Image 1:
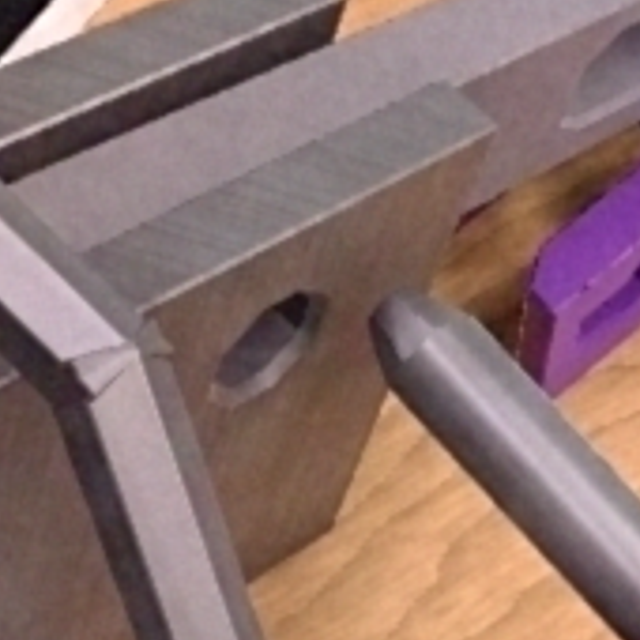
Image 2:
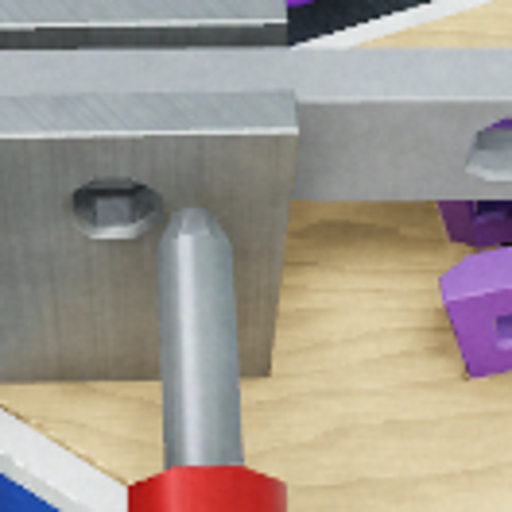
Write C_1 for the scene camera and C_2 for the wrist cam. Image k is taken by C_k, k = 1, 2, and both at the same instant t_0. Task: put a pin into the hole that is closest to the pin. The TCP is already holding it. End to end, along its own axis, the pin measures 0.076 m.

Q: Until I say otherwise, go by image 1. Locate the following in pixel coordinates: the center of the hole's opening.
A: (269, 346)
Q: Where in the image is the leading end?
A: (386, 304)
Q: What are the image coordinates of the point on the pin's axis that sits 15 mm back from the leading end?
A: (521, 449)
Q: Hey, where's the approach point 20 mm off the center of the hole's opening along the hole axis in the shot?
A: (458, 529)
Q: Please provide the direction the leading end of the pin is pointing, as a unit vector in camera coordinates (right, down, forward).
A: [-0.68, -0.73, 0.11]
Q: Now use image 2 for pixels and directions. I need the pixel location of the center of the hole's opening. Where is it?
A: (113, 208)
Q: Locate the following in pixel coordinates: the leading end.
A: (191, 214)
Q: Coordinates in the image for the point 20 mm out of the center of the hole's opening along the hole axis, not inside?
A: (116, 359)
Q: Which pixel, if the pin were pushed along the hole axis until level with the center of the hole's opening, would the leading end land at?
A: (190, 192)
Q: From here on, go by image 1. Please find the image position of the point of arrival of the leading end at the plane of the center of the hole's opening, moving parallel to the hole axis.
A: (359, 278)
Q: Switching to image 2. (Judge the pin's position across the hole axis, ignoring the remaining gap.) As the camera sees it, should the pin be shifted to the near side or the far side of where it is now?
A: the far side
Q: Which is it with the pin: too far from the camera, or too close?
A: Too close to the camera, 2.4 mm.
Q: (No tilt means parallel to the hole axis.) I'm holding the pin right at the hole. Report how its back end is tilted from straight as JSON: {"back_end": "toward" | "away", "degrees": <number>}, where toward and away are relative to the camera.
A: {"back_end": "away", "degrees": 6}
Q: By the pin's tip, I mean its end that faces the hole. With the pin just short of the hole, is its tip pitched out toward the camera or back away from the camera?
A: Out toward the camera
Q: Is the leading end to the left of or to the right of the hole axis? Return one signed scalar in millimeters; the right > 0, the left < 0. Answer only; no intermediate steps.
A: 8.6
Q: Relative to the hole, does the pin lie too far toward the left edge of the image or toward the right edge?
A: It lies too far toward the right edge.
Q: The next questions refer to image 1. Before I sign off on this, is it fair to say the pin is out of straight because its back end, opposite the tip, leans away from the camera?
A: Yes
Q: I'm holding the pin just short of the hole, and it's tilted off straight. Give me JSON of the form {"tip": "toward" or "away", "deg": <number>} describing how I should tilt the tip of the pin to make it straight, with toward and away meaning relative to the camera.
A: {"tip": "away", "deg": 5}
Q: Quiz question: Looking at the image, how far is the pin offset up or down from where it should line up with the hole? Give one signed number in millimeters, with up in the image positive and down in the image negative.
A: +8.3 mm
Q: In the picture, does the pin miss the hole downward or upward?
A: It misses upward in the picture.
